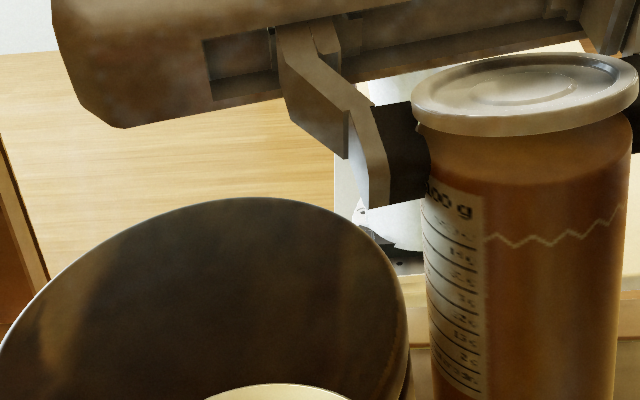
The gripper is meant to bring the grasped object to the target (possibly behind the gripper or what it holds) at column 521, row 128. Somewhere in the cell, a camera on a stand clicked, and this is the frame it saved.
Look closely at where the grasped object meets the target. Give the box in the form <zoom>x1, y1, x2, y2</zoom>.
<zoom>300, 0, 640, 340</zoom>
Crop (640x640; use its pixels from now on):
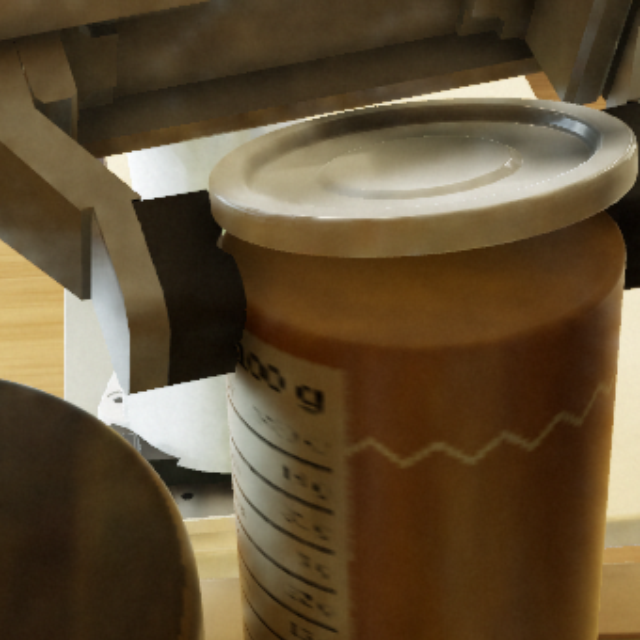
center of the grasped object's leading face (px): [418, 188]
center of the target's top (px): [416, 242]
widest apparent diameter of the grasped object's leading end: 426 px
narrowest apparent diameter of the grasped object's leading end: 124 px
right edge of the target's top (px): [627, 239]
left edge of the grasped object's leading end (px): [212, 206]
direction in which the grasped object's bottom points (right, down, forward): [0.15, 0.92, 0.37]
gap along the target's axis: 7.4 mm
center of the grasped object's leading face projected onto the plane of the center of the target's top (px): [418, 242]
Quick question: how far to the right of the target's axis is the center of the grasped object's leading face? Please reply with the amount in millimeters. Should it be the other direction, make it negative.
0.2
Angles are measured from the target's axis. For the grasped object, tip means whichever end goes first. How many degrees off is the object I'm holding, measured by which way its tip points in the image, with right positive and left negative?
4°
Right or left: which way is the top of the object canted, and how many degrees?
Left, 4 degrees
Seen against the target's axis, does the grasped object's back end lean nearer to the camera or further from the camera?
further
